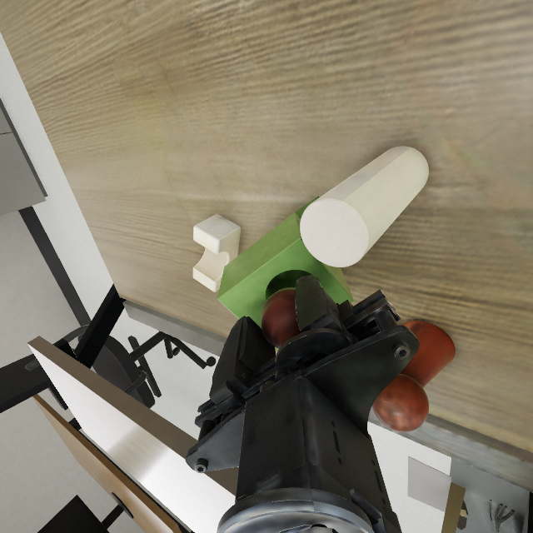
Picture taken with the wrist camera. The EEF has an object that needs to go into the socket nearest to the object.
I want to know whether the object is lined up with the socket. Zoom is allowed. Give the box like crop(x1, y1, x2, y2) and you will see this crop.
crop(220, 250, 340, 370)
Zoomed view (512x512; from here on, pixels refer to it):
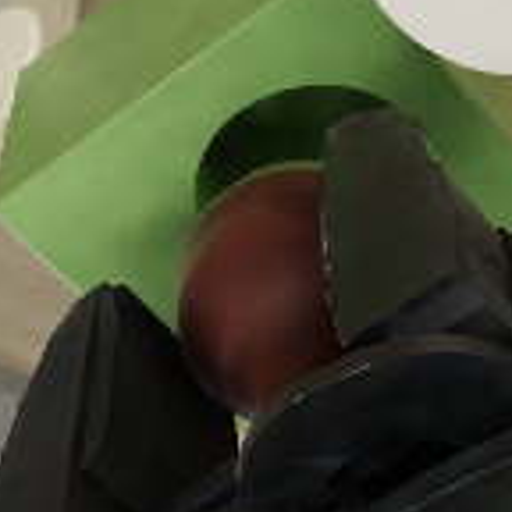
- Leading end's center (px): [301, 243]
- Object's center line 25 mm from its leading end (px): [302, 350]
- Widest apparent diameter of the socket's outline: 248 px
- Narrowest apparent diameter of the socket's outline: 207 px
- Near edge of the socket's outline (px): [304, 86]
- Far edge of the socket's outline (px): [329, 292]
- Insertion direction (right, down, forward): [0.00, -0.47, 0.88]
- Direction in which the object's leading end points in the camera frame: [0.06, -0.40, 0.91]
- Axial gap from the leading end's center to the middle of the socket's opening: 0.19 cm
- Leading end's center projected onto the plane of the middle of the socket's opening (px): [300, 235]
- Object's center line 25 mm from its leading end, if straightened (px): [315, 364]
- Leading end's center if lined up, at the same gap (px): [318, 201]
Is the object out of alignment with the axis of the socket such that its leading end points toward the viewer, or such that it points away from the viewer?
Away
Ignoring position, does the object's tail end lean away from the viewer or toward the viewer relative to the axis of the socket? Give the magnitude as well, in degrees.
Toward, 5°
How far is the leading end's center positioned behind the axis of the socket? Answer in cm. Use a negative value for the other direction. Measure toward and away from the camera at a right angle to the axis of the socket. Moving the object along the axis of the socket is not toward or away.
0.64
